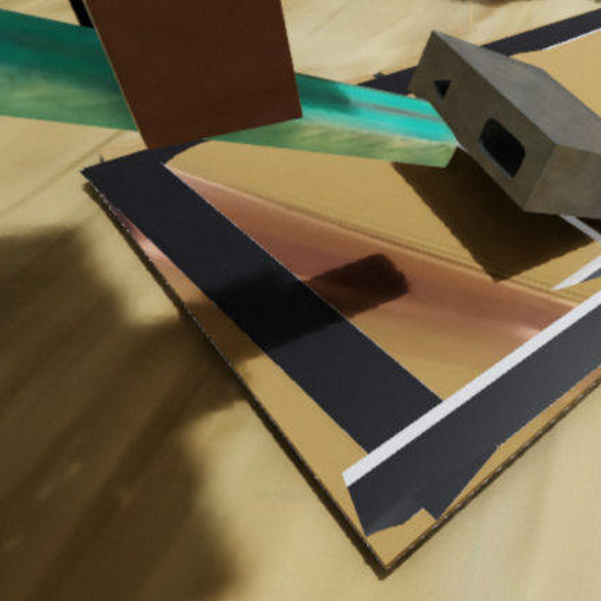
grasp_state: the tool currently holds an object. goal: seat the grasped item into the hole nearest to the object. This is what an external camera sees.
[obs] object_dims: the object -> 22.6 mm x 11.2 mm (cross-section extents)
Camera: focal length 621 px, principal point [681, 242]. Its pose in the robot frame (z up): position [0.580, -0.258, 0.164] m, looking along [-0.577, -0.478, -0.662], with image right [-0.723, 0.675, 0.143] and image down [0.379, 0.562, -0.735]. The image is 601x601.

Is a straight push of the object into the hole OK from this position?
Not yet. Turn the object 7° counterclockwise, as seen from its tail end. Then slide it straight in.

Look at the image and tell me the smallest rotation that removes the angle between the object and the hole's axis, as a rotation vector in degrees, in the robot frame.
[1, -1, -2]

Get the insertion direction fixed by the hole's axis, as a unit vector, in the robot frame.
[-0.87, 0.00, -0.50]

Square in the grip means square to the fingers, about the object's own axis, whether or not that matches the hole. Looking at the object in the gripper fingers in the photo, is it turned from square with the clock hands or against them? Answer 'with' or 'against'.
with

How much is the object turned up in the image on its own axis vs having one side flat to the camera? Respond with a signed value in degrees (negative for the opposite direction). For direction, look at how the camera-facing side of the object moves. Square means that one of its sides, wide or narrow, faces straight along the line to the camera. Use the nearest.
-32
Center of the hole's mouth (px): [500, 147]
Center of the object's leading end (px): [438, 133]
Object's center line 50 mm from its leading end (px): [246, 101]
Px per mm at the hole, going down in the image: 3.1
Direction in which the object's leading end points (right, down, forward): [0.54, 0.00, 0.84]
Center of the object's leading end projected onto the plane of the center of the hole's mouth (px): [501, 146]
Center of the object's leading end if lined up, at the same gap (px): [437, 134]
